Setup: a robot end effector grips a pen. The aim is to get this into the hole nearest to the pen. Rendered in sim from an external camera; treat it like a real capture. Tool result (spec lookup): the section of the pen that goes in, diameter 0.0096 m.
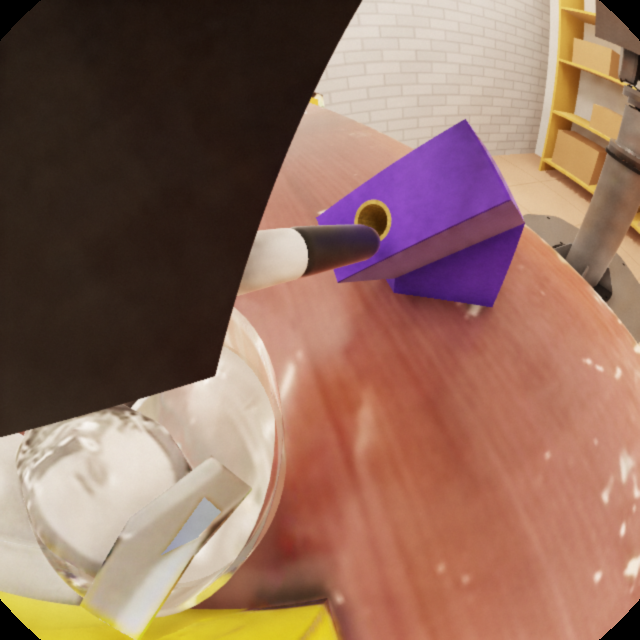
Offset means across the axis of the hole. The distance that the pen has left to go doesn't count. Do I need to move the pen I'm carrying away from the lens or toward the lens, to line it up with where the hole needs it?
I need to move it away from the lens.
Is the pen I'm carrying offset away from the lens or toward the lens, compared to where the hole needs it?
It's offset toward the lens.
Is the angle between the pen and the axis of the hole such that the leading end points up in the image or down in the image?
up
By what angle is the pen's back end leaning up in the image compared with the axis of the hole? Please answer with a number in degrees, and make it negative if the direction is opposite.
-6.5
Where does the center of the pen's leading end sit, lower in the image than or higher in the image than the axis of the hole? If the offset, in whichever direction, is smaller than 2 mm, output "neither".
lower
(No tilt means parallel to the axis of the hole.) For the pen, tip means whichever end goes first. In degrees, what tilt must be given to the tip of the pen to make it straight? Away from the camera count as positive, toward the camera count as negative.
-5.9°
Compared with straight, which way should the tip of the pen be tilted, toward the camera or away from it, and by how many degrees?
Toward the camera, 5.9°
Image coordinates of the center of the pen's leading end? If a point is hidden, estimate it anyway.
[369, 241]
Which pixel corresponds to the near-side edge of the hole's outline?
[387, 223]
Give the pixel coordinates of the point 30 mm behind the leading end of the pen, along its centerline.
[285, 254]
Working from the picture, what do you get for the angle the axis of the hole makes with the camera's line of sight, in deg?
35.3°
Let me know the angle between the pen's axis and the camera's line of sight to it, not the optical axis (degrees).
30.5°
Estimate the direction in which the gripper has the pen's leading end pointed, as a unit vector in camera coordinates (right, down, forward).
[0.64, -0.29, 0.72]
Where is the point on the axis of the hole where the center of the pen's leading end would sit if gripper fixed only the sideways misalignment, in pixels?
[356, 218]
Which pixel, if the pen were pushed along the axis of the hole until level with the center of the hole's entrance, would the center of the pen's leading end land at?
[383, 243]
